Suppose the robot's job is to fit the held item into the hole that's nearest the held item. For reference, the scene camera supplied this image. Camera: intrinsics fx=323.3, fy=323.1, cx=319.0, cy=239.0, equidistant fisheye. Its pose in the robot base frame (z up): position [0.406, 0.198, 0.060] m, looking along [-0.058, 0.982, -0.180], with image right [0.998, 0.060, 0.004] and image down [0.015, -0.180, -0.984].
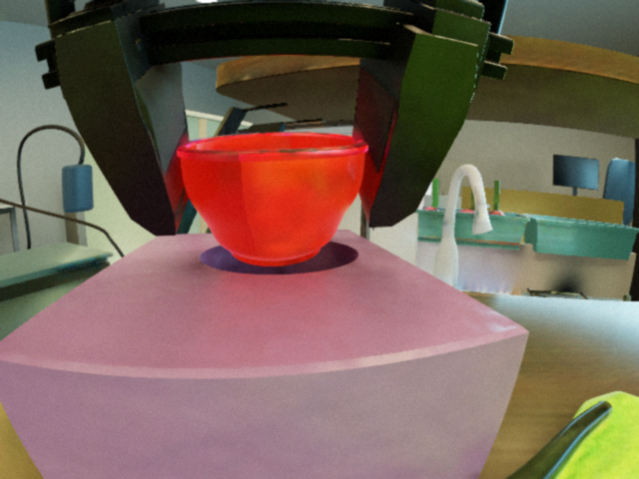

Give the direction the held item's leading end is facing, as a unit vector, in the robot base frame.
[-0.03, 0.22, -0.98]
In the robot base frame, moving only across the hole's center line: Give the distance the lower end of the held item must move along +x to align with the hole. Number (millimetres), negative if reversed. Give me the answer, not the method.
0.3
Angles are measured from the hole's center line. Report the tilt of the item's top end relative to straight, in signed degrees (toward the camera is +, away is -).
+13°
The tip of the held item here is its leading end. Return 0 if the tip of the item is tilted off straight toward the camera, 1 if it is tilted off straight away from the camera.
1
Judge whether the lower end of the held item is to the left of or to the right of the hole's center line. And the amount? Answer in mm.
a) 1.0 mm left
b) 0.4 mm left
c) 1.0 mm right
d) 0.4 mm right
a
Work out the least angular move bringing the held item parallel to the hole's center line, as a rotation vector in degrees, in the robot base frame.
[-13, -1, 0]
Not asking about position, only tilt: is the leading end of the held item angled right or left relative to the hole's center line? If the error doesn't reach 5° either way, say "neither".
neither
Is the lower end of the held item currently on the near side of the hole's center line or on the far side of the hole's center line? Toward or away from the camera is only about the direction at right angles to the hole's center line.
Near side
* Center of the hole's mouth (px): (279,252)
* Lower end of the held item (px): (275,245)
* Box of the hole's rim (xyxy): [200, 238, 358, 274]
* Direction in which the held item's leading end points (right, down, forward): [-0.02, 0.92, 0.39]
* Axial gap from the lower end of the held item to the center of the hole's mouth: 2.7 mm
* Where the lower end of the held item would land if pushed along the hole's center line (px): (275,254)
